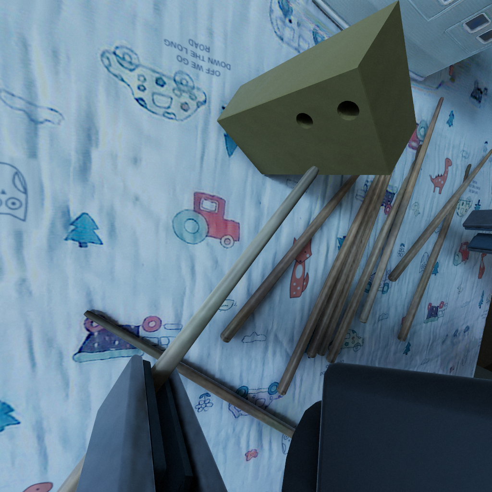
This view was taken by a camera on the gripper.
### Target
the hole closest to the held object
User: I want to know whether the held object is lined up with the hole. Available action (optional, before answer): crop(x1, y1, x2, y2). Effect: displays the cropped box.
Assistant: crop(220, 60, 390, 230)
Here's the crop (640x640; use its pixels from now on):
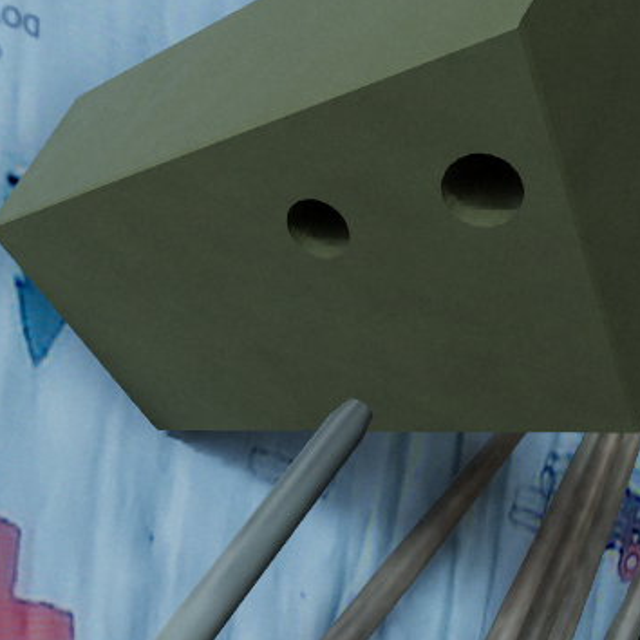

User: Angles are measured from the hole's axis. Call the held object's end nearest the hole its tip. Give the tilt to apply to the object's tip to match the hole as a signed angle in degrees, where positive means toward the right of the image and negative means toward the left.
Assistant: -6°

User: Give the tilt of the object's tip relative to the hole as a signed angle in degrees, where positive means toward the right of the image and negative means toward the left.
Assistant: +6°
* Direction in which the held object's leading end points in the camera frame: [0.60, -0.79, -0.07]
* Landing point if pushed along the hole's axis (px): (491, 190)
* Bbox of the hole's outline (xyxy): [441, 153, 523, 226]
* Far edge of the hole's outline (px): (463, 221)
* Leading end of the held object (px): (360, 408)
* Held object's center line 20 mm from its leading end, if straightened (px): (246, 596)

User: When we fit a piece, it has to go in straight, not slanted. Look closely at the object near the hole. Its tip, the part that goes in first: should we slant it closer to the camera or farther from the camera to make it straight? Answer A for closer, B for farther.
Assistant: B
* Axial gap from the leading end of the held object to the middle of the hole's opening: 24.9 mm
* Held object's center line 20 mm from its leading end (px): (221, 590)
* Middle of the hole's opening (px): (481, 191)
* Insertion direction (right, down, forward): [0.52, -0.85, 0.12]
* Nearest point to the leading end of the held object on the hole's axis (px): (350, 407)
